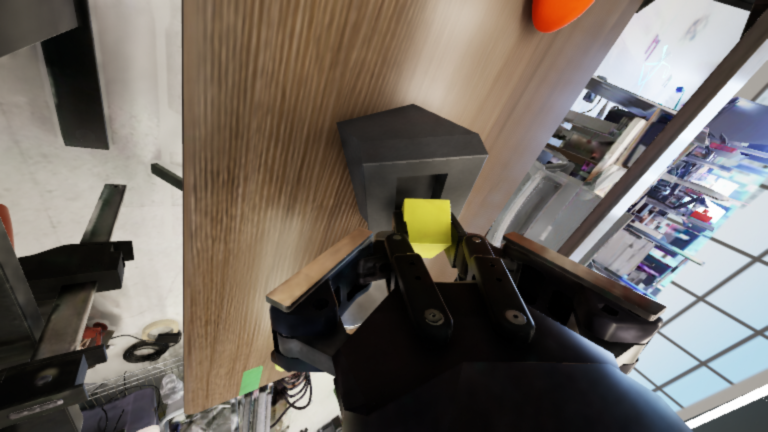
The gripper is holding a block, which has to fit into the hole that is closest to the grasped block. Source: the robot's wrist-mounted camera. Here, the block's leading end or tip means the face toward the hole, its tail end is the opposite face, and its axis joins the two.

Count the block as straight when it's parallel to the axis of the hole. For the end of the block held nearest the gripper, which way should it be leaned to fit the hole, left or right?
right
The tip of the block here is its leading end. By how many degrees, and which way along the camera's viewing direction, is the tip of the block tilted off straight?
13° toward the camera
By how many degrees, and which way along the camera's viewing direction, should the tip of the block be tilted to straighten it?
13° away from the camera
